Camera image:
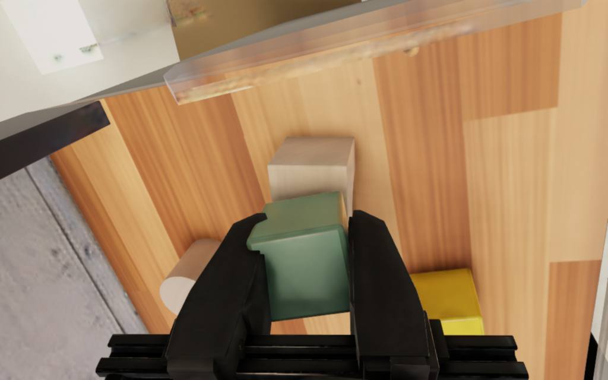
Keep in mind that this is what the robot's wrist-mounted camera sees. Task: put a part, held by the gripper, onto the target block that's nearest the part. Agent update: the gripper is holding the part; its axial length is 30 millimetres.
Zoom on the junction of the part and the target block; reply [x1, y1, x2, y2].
[110, 10, 440, 340]
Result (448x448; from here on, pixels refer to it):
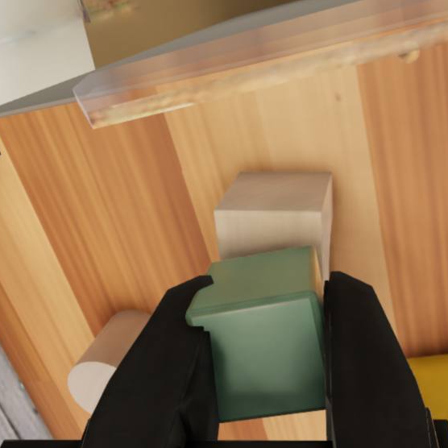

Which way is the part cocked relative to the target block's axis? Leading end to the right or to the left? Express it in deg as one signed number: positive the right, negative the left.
-5

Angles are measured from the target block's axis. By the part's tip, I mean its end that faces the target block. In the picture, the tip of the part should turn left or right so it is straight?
right

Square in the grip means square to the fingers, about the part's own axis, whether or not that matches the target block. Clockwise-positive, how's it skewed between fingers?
-9°

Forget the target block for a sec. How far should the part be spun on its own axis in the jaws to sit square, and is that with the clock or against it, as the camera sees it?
9 degrees with the clock

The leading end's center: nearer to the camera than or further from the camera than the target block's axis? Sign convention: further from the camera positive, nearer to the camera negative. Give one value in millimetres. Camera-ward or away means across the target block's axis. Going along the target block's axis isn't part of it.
-8.3

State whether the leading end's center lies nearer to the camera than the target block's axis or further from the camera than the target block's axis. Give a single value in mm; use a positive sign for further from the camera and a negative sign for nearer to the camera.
-8.3

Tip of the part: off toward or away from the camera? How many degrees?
Away, 11°

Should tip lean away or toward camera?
toward

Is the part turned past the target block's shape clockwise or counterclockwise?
counterclockwise

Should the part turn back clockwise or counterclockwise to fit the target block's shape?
clockwise

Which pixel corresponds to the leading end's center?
[271, 301]

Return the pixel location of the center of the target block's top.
[273, 308]

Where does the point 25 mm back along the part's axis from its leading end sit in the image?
[264, 350]

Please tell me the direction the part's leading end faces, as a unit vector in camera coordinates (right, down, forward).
[0.08, -0.33, 0.94]

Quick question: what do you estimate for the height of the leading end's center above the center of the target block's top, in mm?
8.4 mm

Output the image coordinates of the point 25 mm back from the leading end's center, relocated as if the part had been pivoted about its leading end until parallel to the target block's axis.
[249, 364]
